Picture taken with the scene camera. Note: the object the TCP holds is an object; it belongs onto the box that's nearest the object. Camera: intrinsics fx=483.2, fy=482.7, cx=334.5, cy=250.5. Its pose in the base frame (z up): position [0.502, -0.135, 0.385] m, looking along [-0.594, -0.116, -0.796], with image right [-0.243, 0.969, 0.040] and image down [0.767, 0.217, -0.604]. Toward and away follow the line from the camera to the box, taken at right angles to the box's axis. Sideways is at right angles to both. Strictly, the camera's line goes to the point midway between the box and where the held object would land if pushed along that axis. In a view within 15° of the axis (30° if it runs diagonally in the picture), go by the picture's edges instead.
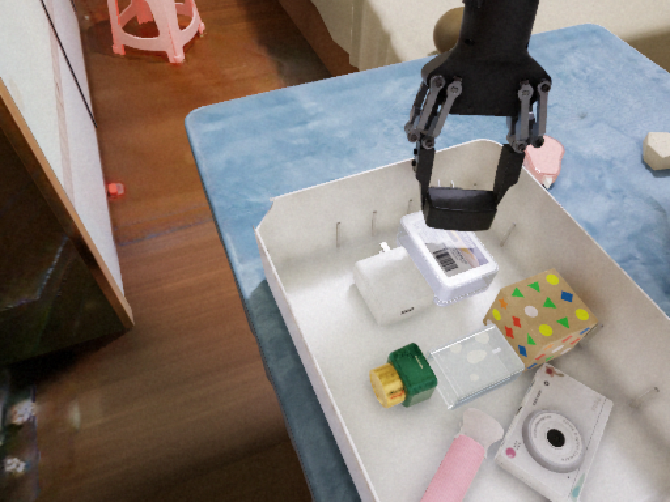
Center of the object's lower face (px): (455, 219)
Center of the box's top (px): (448, 242)
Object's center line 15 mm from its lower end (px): (459, 207)
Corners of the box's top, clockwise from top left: (397, 217), (449, 200), (503, 269), (446, 290)
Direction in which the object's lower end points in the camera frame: [-0.05, 0.68, 0.73]
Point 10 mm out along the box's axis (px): (450, 235)
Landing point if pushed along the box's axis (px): (447, 241)
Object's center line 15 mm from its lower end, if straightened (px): (460, 208)
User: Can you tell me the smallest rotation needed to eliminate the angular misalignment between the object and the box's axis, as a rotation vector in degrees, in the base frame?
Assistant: [-1, 6, 0]
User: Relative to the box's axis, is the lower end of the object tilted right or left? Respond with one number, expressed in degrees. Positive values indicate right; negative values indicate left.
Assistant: 2
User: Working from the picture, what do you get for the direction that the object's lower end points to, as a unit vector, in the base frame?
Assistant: [0.10, 0.01, -1.00]
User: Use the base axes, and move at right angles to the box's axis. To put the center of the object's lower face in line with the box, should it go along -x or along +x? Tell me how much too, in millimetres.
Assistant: 0.4 mm +x
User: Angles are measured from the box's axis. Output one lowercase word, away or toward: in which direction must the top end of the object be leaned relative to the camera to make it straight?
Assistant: toward
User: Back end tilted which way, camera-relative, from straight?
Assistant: Away from the camera.
